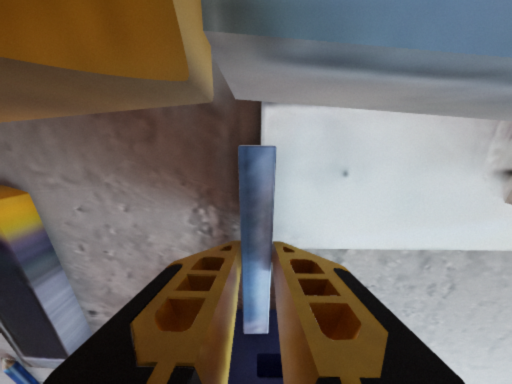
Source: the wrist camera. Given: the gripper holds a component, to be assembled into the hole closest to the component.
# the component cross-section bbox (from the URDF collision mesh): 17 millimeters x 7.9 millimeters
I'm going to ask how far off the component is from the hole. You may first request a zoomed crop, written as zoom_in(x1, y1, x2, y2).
zoom_in(180, 234, 330, 384)
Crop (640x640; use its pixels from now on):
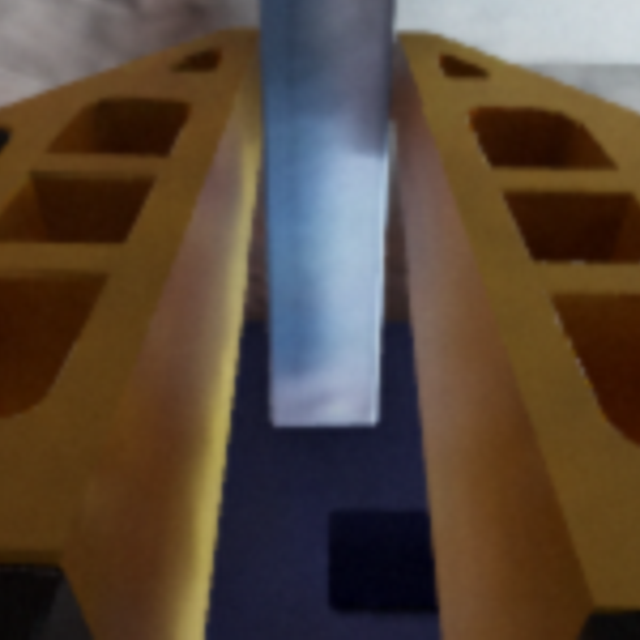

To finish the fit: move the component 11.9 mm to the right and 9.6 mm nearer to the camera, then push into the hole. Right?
Yes. It's already straight, so go ahead.

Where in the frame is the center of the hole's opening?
(394, 558)

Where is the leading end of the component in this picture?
(323, 399)

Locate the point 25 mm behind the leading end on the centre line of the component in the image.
(324, 287)

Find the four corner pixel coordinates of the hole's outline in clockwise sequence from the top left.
(328, 509), (453, 510), (467, 613), (328, 611)

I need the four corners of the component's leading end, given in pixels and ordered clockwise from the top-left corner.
(273, 373), (373, 372), (377, 427), (270, 429)

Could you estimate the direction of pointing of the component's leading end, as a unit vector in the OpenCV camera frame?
[0.00, 0.95, 0.31]

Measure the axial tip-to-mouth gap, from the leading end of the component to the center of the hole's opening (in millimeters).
19.5

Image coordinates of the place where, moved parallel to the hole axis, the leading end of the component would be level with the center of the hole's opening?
(324, 475)
